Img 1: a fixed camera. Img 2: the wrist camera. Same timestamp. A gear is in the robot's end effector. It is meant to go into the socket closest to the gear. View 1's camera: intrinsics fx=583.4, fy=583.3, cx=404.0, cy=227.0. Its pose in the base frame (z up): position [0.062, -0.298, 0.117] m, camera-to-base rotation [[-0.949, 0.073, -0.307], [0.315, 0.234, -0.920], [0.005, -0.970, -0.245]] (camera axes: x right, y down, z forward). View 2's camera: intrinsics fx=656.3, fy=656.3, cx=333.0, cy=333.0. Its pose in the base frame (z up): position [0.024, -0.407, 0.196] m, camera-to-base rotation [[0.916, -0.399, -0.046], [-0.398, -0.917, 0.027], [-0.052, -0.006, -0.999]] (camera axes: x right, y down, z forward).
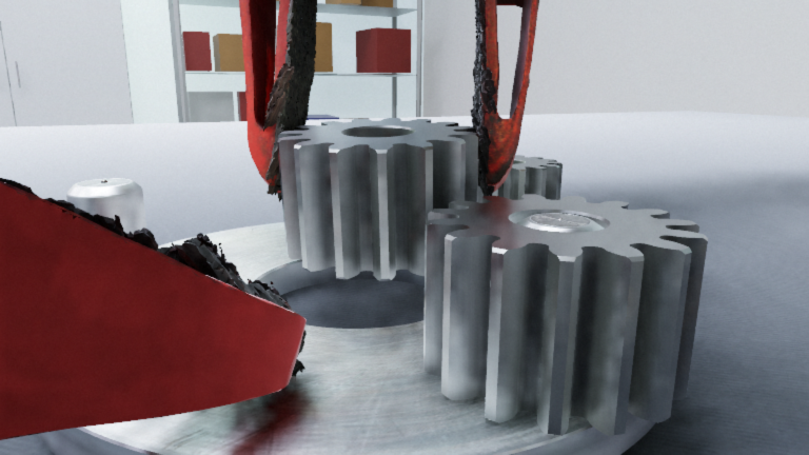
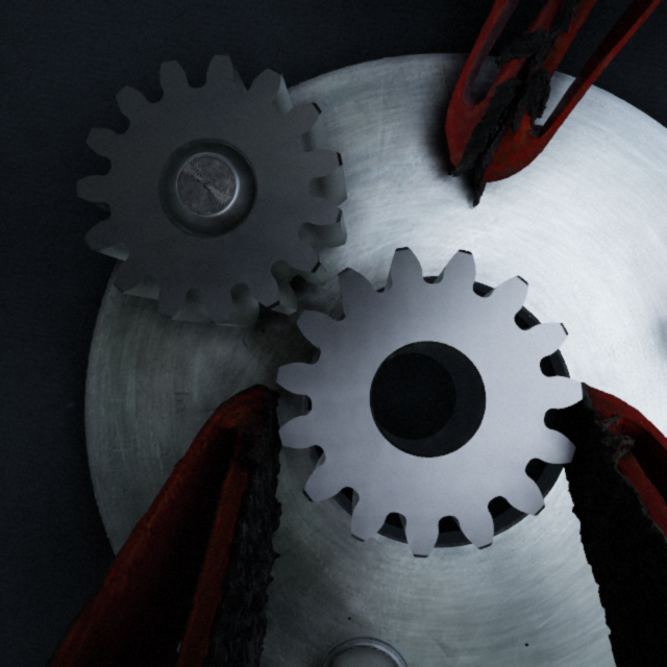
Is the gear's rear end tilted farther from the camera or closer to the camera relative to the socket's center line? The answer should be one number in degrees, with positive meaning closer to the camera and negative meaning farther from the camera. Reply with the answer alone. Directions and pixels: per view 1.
+4
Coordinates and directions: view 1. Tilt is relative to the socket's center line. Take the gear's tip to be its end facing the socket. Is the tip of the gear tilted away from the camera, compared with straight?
Yes
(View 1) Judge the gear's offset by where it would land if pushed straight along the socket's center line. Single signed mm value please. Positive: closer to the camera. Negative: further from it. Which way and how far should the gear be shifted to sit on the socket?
-4.7
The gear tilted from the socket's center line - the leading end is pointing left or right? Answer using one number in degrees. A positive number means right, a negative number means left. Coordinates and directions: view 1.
+1
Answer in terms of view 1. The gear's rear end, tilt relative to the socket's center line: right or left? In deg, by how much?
1 degree left
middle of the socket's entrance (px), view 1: (361, 283)
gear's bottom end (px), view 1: (381, 243)
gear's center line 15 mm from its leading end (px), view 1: (379, 178)
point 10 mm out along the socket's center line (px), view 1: (360, 242)
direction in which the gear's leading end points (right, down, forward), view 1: [0.02, 0.95, 0.31]
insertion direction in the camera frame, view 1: [0.00, 0.97, 0.24]
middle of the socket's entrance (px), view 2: (436, 411)
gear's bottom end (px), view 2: (412, 396)
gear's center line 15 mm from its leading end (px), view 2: (420, 397)
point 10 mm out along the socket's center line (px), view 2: (442, 418)
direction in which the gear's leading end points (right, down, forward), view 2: [0.04, 0.08, 1.00]
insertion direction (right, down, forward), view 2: [0.05, 0.01, 1.00]
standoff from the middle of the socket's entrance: 11.0 mm
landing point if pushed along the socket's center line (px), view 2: (408, 390)
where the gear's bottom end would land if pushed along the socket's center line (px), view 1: (382, 290)
